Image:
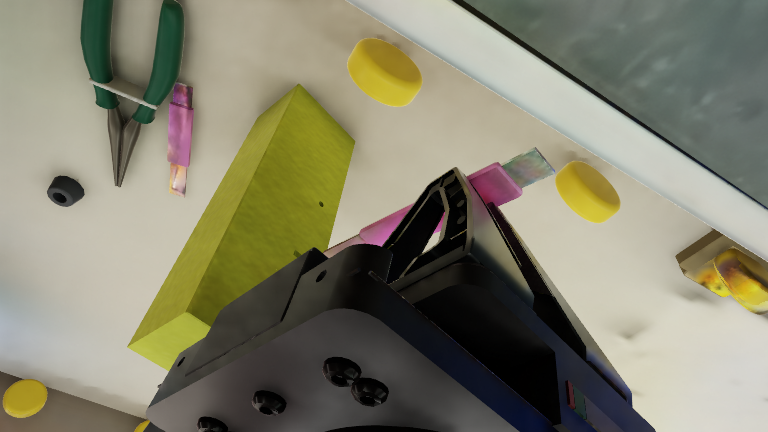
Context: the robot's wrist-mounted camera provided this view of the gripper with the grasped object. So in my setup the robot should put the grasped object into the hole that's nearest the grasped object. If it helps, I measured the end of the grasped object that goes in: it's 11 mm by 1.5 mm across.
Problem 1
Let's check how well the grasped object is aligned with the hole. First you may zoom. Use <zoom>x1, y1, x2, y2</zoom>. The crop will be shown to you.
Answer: <zoom>260, 190, 400, 330</zoom>
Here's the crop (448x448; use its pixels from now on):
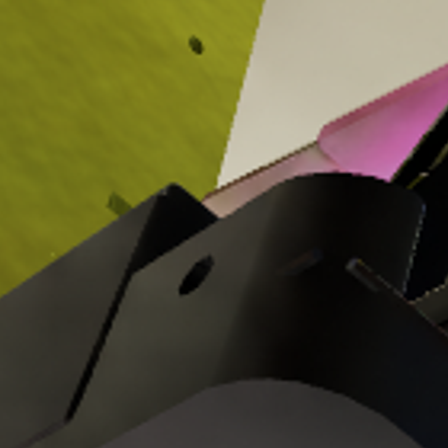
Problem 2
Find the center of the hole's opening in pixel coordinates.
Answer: (142, 225)
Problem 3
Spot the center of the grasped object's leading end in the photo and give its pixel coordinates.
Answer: (231, 222)
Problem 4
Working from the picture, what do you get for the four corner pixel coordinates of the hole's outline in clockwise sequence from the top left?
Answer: (112, 190), (176, 242), (171, 259), (106, 206)
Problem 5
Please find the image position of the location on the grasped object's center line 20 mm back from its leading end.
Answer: (324, 179)
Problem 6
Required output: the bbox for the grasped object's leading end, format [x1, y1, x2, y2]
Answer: [200, 194, 261, 249]
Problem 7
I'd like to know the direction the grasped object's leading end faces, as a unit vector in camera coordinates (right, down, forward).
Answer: [-0.68, 0.34, 0.65]
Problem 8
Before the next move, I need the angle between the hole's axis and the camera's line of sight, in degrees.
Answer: 51
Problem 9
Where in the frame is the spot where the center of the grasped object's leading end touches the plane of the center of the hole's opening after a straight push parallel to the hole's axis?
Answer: (170, 255)
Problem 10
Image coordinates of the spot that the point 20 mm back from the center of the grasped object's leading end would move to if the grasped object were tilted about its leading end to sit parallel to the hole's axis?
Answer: (338, 163)
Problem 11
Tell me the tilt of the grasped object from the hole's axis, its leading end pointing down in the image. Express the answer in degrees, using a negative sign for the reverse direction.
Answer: -2
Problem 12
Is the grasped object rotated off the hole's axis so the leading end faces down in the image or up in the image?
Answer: Up
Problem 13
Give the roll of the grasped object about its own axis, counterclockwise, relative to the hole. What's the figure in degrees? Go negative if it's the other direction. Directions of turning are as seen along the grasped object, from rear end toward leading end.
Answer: -3
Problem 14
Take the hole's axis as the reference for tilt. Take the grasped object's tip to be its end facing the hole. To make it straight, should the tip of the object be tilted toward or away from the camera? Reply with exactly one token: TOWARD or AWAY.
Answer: TOWARD
